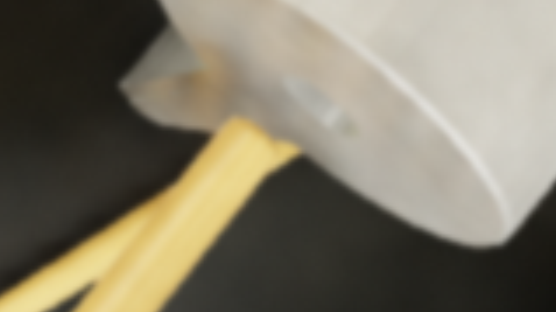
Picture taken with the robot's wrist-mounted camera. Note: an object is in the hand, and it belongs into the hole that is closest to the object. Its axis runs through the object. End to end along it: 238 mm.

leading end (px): [258, 132]
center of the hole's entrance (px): [321, 107]
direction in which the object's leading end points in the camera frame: [0.62, -0.78, 0.01]
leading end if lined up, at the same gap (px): [289, 147]
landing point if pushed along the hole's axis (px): [289, 93]
